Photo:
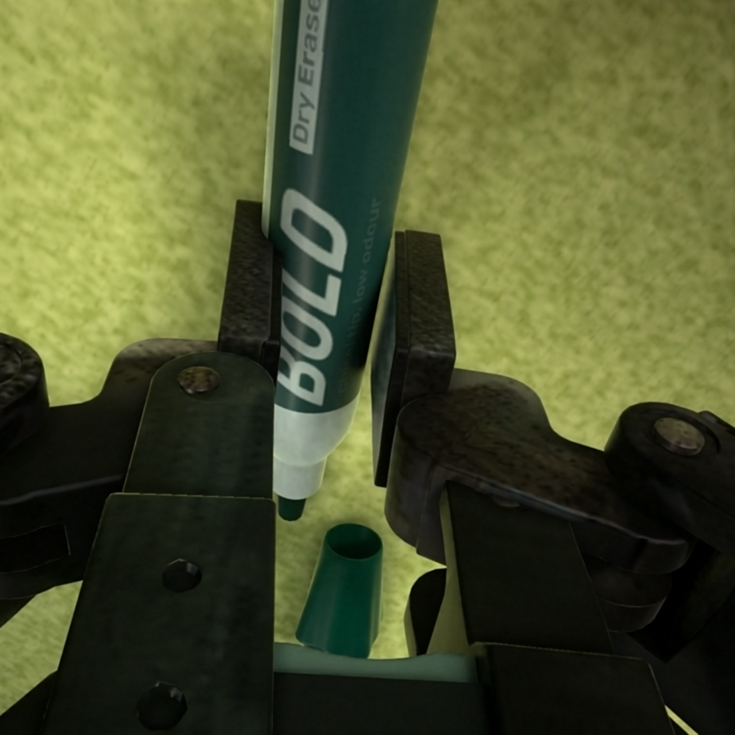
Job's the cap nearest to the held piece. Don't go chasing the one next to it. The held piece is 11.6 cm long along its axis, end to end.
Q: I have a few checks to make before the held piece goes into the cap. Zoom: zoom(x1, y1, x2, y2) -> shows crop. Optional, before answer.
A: zoom(110, 310, 450, 650)
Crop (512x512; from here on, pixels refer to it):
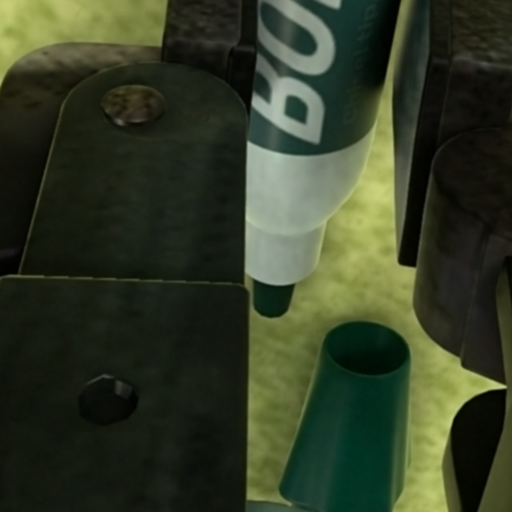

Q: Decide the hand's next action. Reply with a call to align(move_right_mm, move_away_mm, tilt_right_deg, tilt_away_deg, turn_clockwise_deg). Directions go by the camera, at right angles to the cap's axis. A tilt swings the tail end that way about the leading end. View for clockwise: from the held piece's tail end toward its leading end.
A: align(13.2, 5.7, -1, 16, 0)
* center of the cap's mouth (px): (367, 348)
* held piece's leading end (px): (270, 312)
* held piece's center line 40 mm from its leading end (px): (300, 79)
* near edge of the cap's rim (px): (364, 374)
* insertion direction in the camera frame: [-0.14, 0.90, 0.42]
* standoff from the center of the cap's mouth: 8.0 mm
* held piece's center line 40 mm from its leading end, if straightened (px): (303, 23)
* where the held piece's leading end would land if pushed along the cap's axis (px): (264, 362)
